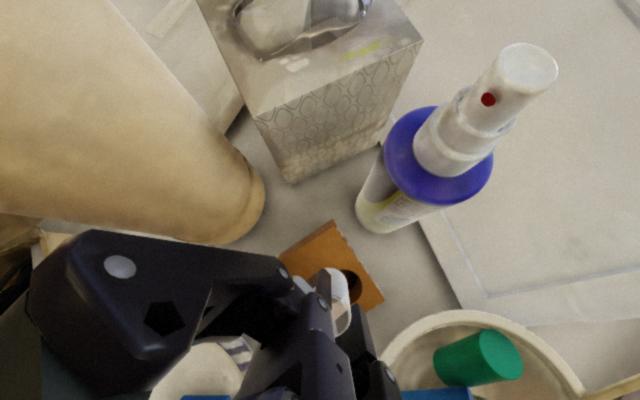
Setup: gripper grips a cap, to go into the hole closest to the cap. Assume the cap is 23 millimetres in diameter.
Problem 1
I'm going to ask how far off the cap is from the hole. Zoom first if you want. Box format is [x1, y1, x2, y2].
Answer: [280, 220, 400, 340]
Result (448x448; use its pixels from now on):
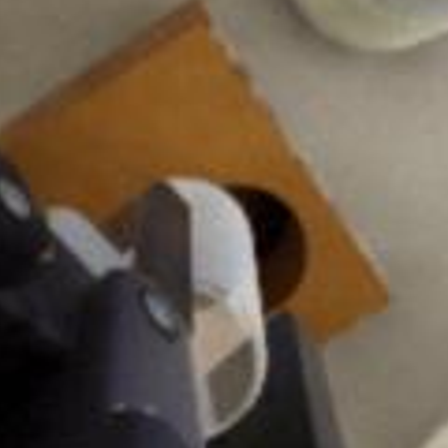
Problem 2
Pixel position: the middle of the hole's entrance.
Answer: (237, 252)
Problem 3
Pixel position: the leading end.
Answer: (183, 245)
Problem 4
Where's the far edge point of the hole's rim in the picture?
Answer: (246, 320)
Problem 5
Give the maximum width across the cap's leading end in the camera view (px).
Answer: 138 px
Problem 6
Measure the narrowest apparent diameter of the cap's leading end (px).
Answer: 134 px
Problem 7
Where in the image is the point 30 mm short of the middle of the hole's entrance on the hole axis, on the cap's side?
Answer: (256, 344)
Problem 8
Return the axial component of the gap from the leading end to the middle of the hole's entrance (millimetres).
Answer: 8.2 mm
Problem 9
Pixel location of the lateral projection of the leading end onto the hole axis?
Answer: (241, 274)
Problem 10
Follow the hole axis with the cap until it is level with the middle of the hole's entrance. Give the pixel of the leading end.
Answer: (181, 225)
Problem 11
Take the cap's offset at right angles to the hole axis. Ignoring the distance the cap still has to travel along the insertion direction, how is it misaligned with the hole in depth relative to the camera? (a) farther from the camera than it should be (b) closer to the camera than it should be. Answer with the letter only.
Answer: b
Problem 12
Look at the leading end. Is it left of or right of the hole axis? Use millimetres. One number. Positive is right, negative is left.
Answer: -9.1
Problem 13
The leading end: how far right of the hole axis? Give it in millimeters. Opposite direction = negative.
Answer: -9.1
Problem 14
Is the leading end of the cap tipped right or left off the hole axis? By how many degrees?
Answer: right, 1.4°
